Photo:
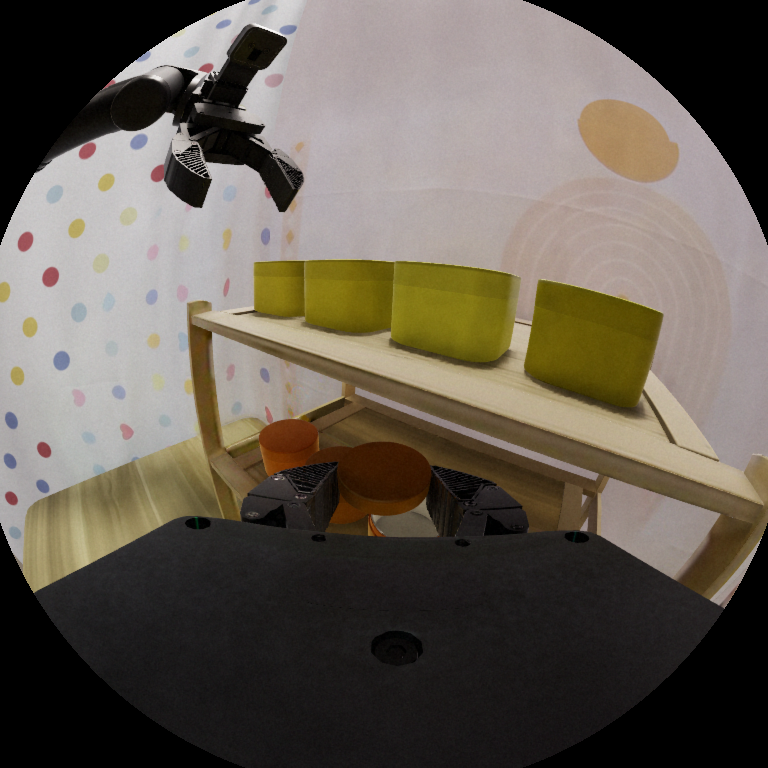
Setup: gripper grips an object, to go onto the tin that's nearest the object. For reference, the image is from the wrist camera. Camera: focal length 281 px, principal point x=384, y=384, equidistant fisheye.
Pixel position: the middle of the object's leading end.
x=383, y=481
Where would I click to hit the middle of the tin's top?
x=409, y=512
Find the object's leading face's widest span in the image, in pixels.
91 px
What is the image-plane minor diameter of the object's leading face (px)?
61 px
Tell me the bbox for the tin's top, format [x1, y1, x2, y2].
[370, 485, 448, 543]
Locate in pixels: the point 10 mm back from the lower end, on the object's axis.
x=384, y=468
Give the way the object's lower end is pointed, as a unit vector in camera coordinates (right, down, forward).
[-0.04, 0.92, 0.39]
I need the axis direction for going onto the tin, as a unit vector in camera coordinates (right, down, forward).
[-0.06, 0.92, 0.39]
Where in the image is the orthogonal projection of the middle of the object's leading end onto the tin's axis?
x=414, y=483
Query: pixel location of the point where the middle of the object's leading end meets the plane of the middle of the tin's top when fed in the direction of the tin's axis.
x=381, y=511
